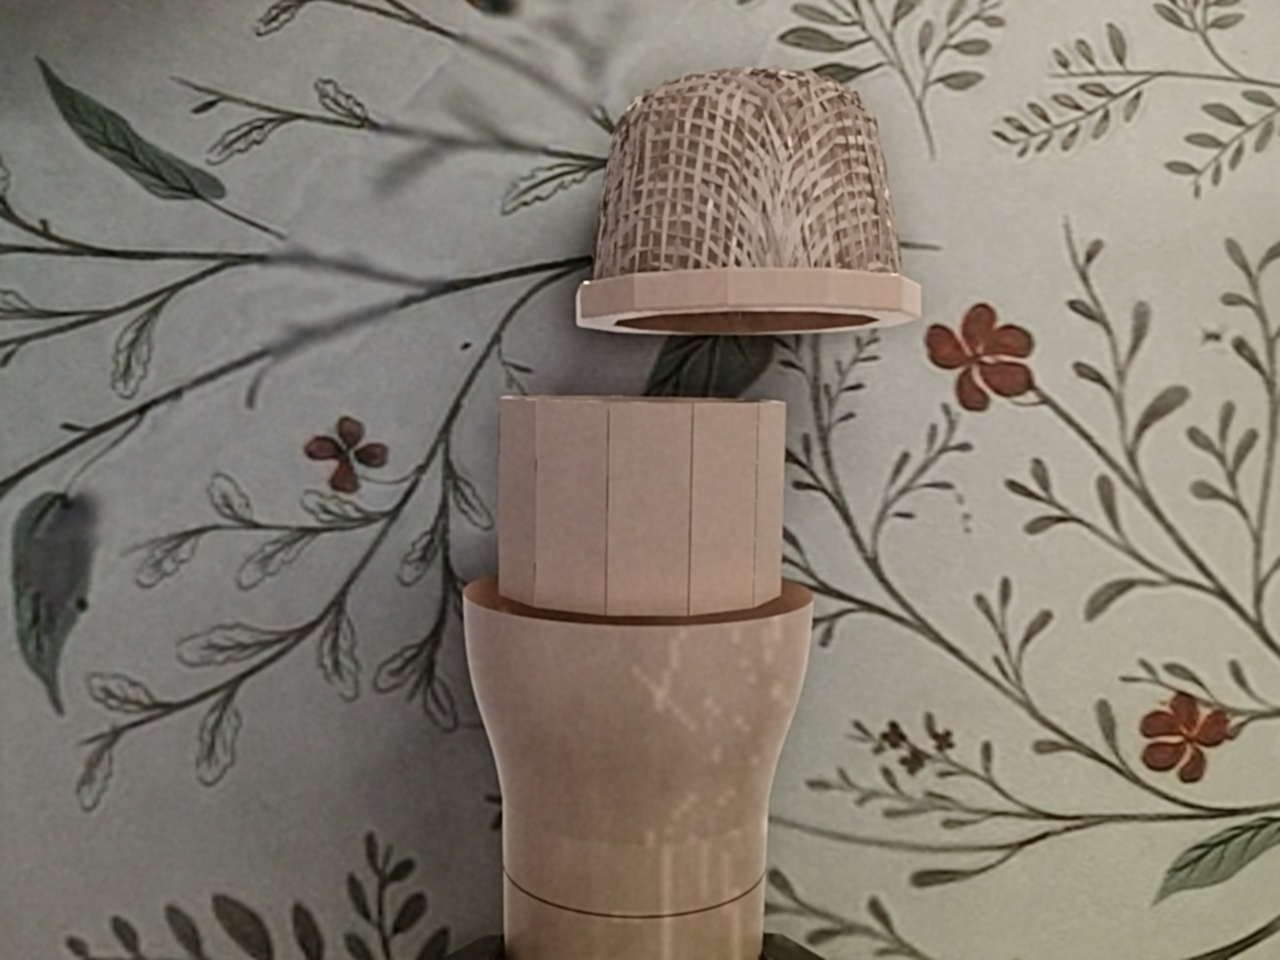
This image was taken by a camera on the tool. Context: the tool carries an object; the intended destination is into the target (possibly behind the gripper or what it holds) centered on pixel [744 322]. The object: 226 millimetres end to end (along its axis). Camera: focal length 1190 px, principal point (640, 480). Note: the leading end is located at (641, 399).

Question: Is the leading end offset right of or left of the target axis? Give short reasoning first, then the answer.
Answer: Leading end at (641, 399), target at (744, 322)
Gap along the axis ≈ 11.7 mm
Pushed straight in, it lands at (641, 307)
Its miss has a component of 103.2 px left
Scale that way ≈ 7.21 px/mm
Offset = 103.2 / 7.21 = 14.3 mm
=> left

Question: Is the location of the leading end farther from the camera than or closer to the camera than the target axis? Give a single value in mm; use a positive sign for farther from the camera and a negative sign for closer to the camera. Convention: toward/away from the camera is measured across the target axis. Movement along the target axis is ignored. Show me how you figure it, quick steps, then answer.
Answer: Leading end at (641, 399), target at (744, 322)
Gap along the axis ≈ 11.7 mm
Pushed straight in, it lands at (641, 307)
Its miss has a component of 16.1 px closer to the camera
Scale that way ≈ 0.63 px/mm
Offset = 16.1 / 0.63 = 25.6 mm
=> -25.6

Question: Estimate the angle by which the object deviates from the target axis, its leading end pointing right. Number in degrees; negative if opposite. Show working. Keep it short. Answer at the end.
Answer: Leading end at (641, 399)
50 mm back along its center line: (635, 776)
If it were straight, that would be at (643, 781)
The difference has a component of 8.6 px left
At about 7.57 px/mm, that's 8.6 / 7.57 = 1.1 mm
Its back end leans asin(1.1 / 50) = 1° that way, so its leading end points right
=> 1

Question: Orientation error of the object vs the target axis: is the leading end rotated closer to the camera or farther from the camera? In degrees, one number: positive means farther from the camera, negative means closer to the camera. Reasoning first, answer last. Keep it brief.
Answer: If it were straight, the object would be seen about 89° from end-on
It's seen about 91° from end-on
Its back end leans 91 - 89 = 2° farther from the camera, so its leading end points closer to the camera
=> -2

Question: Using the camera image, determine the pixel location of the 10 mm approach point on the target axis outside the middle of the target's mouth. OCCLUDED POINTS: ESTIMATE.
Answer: (744, 389)

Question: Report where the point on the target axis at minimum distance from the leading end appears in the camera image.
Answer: (744, 401)
